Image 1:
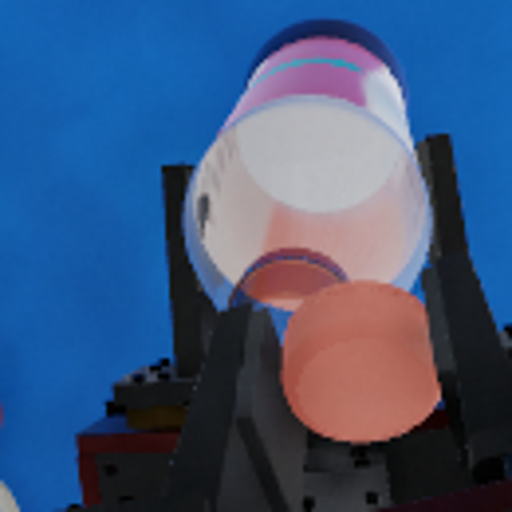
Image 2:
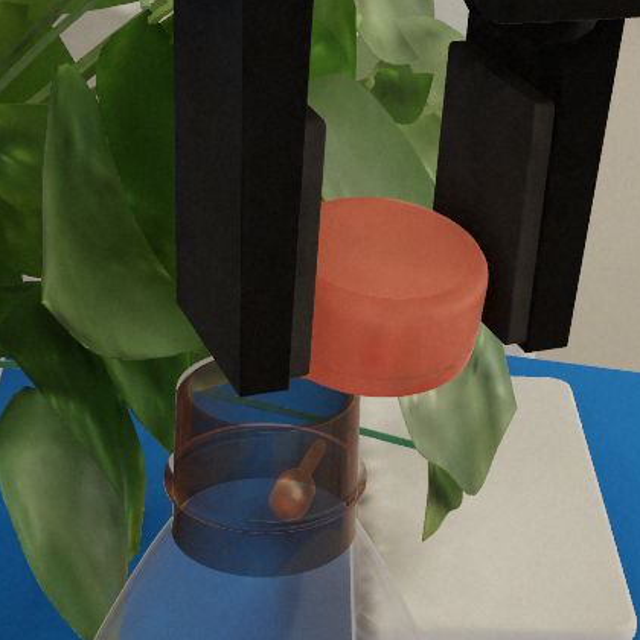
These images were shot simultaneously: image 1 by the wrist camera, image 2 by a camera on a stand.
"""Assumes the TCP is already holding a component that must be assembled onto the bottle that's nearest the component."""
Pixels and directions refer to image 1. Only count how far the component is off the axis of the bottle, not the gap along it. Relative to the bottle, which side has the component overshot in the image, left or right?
Right
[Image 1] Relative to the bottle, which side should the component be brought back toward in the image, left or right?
Left
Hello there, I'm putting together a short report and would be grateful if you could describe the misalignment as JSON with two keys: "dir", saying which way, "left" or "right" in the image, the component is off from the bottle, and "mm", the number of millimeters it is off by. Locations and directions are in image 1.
{"dir": "right", "mm": 14.1}
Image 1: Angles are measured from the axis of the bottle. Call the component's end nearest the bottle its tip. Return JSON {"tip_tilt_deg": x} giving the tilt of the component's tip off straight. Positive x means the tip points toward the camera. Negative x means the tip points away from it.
{"tip_tilt_deg": 11}
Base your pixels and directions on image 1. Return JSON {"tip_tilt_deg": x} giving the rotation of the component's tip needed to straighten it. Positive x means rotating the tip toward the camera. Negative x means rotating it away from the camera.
{"tip_tilt_deg": -11}
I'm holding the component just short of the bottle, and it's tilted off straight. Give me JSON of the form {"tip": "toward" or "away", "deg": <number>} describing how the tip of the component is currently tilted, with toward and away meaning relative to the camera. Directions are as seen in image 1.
{"tip": "toward", "deg": 11}
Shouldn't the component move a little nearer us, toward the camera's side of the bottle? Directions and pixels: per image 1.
No
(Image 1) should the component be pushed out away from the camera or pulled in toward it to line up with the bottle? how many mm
pushed out away from the camera, 6.1 mm
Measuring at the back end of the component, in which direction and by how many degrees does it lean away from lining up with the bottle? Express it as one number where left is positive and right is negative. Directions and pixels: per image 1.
-3°
